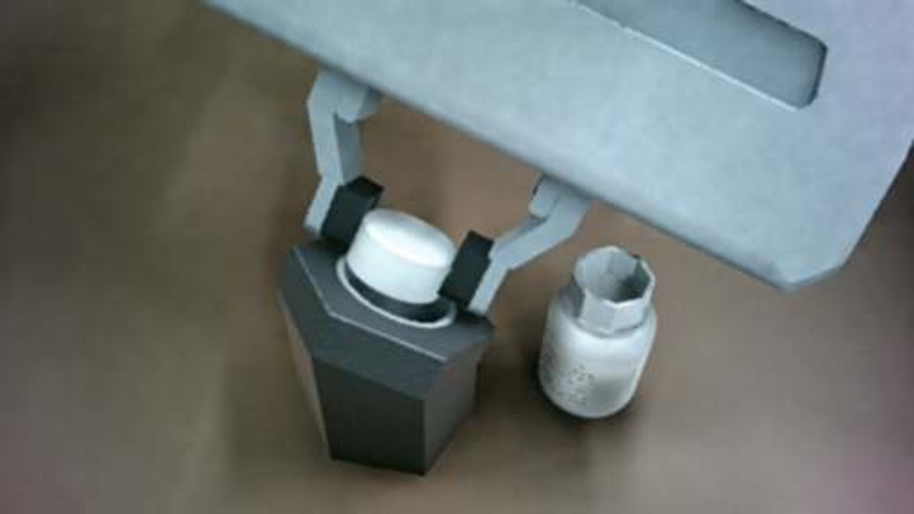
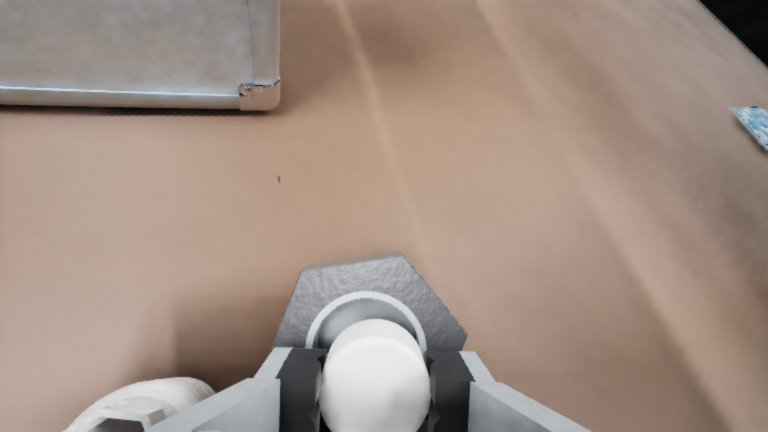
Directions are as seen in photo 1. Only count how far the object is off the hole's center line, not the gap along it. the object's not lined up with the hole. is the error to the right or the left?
to the left

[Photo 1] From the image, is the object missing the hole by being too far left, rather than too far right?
Yes

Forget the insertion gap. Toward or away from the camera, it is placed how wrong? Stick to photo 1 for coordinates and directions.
Too far away from the camera
